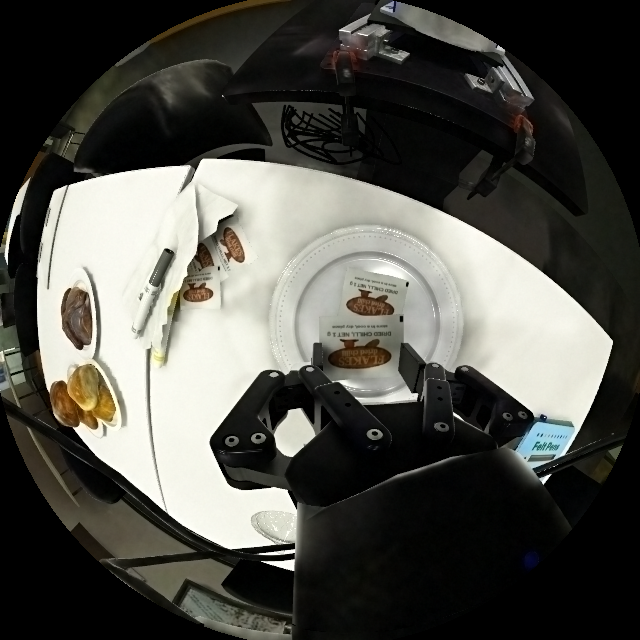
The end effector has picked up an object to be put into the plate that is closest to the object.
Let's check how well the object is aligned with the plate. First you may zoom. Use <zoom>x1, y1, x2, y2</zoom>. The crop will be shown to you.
<zoom>190, 160, 500, 470</zoom>
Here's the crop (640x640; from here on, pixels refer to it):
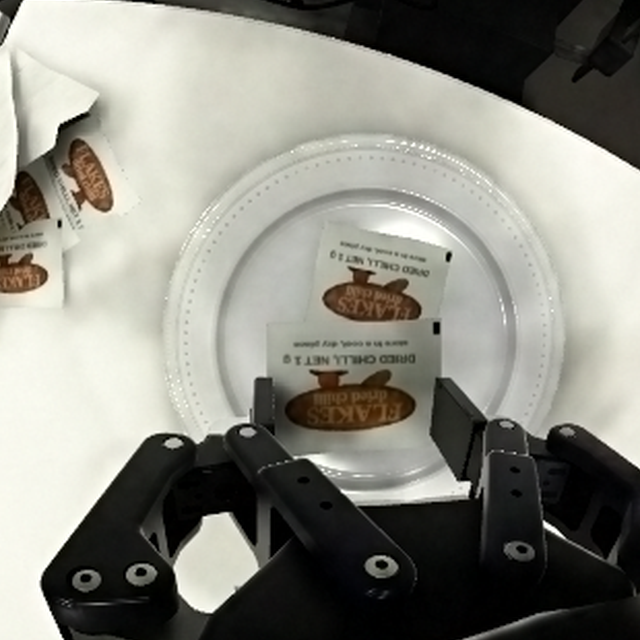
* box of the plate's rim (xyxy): [177, 148, 553, 525]
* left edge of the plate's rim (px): [175, 345]
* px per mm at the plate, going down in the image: 2.3
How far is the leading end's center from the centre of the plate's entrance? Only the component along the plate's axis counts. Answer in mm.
Can't tell exactly from nearly end-on: about 29 to 50 mm. A look from the side would help.
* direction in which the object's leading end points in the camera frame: [-0.01, -0.05, 1.00]
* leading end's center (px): [355, 387]
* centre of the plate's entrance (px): [372, 348]
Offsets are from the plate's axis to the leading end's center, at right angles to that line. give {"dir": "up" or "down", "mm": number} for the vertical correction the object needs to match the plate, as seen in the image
{"dir": "up", "mm": 7.7}
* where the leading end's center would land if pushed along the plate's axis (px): [348, 365]
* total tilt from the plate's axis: 8°
